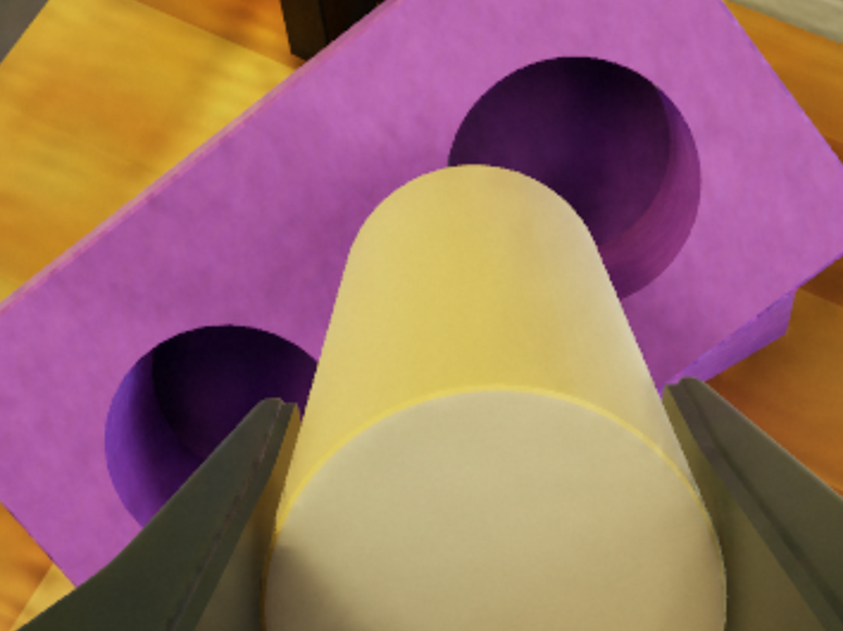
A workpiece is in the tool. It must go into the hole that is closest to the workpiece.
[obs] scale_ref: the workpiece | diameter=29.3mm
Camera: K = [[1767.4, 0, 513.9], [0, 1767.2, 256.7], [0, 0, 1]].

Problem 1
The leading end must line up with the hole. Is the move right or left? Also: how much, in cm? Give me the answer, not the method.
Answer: Right, 1.2 cm

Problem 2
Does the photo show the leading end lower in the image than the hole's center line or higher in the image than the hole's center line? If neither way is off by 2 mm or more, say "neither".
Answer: Lower

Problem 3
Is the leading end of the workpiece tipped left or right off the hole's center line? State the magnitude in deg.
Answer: Left, 0.6°

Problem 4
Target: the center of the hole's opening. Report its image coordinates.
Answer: (573, 184)

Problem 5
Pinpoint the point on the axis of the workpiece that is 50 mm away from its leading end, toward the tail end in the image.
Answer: (482, 422)

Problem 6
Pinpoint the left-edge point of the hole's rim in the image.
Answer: (445, 185)

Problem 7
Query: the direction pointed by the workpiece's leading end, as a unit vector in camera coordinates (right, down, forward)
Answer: [-0.04, -0.20, 0.98]

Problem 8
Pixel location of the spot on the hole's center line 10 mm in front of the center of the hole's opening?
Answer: (578, 199)

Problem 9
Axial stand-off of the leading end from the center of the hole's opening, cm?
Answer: Unclear when looking along the axis: about 0.8 to 3 cm. A look from the side would help.

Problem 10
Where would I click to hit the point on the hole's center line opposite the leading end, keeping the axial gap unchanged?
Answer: (580, 203)

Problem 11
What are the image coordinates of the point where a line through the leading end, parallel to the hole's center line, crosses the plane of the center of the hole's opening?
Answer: (473, 269)
